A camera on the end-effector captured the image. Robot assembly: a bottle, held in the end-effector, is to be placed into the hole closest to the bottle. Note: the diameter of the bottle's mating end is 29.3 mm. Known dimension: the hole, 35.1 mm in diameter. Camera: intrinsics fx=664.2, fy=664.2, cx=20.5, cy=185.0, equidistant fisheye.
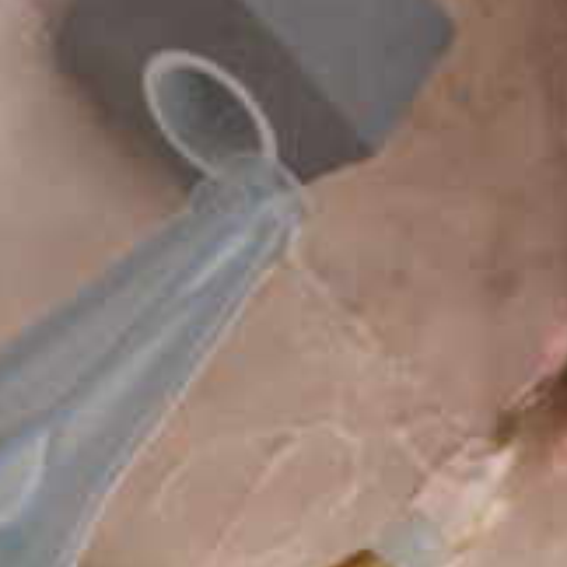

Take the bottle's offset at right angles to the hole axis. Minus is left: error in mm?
24.1 mm
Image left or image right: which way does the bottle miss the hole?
Image right
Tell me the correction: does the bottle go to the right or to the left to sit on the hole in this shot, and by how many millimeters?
To the left, 24.1 millimeters
